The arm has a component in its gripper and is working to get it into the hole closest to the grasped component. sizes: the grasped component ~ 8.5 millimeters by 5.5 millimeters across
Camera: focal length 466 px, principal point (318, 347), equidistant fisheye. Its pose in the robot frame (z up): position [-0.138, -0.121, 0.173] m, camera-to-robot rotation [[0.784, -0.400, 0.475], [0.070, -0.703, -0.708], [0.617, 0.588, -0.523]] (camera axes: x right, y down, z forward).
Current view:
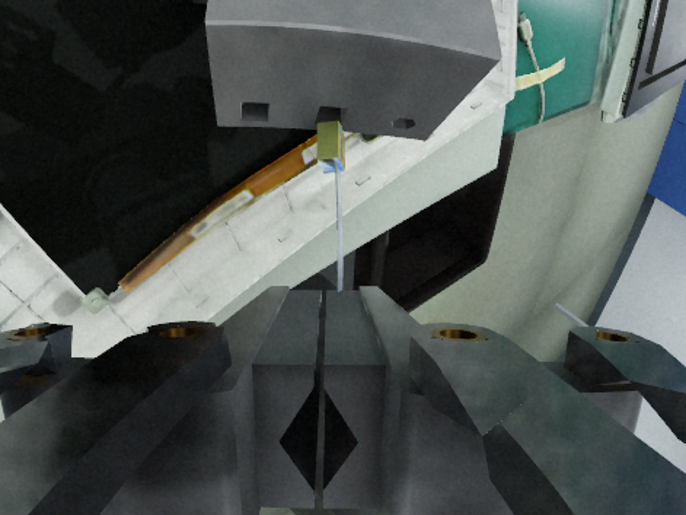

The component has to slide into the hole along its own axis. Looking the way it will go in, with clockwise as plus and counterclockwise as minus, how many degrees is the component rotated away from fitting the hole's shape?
-22°
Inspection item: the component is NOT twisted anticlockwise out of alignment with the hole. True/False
False
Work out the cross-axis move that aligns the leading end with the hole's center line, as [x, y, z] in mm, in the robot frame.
[-3.1, 4.1, 2.9]
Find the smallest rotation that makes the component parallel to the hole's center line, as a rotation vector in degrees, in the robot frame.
[4, 1, 3]
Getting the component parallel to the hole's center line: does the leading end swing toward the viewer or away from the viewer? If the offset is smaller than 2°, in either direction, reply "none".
toward
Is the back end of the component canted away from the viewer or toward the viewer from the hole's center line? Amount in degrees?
toward, 5°
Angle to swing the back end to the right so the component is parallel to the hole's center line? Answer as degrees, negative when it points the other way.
0
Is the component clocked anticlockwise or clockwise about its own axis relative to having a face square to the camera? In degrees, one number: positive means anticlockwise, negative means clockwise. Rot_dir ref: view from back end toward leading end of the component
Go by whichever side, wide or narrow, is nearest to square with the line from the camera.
12
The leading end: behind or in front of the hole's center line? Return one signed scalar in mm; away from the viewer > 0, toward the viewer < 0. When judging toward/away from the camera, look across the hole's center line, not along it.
5.9
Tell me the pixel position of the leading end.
(331, 128)
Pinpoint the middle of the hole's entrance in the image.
(330, 116)
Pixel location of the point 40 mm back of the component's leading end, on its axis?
(330, 276)
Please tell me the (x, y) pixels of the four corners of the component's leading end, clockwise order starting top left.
(317, 121), (338, 118), (345, 135), (324, 137)
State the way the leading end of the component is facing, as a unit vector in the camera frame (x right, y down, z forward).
[0.01, -1.00, 0.08]
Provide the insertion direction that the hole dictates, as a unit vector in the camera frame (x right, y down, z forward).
[0.01, -1.00, -0.01]
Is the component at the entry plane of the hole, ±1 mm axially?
yes
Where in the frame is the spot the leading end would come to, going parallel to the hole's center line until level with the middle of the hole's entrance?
(331, 126)
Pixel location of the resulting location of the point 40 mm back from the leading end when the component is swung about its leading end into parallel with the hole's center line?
(331, 278)
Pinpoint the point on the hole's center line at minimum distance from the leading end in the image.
(330, 118)
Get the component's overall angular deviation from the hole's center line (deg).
5°
